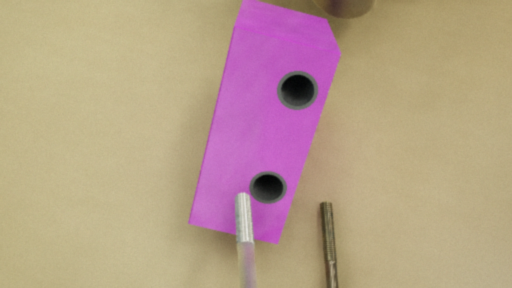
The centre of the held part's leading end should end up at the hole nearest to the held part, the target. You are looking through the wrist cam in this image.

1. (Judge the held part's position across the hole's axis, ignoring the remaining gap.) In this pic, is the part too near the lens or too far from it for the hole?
Too far

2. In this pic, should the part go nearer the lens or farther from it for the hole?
Nearer

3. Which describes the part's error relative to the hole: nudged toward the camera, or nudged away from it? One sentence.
It's nudged away from the camera.

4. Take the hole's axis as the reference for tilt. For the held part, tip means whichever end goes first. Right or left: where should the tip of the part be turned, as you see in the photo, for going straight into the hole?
right

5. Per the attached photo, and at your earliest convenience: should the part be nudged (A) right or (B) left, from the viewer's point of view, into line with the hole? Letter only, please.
A

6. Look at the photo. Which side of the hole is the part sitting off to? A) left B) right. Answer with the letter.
A

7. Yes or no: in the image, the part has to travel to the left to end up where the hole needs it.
No
